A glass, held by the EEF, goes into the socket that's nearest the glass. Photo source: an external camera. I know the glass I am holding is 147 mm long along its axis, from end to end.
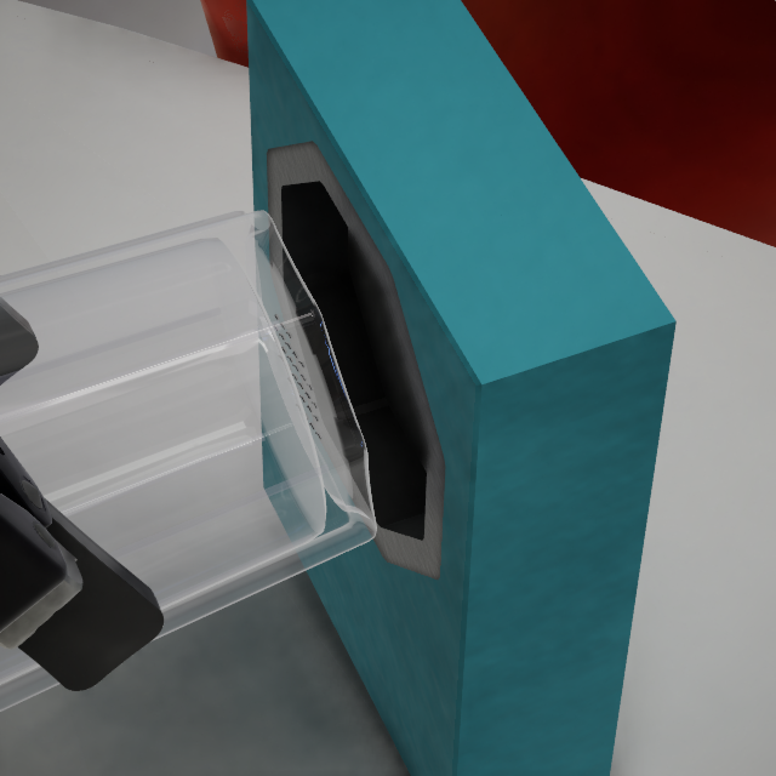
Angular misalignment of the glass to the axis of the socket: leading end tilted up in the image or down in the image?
Up
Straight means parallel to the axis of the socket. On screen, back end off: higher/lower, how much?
Lower, 2°
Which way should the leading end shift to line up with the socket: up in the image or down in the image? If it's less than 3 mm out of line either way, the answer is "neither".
neither
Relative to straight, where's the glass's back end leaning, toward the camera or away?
It's leaning away from the camera.
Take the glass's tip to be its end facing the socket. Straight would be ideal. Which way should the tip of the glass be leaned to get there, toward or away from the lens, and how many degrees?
Away from the lens, 5°
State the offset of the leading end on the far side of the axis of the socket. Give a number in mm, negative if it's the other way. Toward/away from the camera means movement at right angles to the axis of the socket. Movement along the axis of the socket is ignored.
1.6
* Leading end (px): (310, 370)
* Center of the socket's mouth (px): (351, 360)
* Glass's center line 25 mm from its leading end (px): (187, 414)
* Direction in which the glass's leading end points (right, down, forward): [0.92, -0.34, 0.19]
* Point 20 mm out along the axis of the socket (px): (253, 391)
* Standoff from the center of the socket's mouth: 7.9 mm
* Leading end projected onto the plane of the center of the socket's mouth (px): (348, 358)
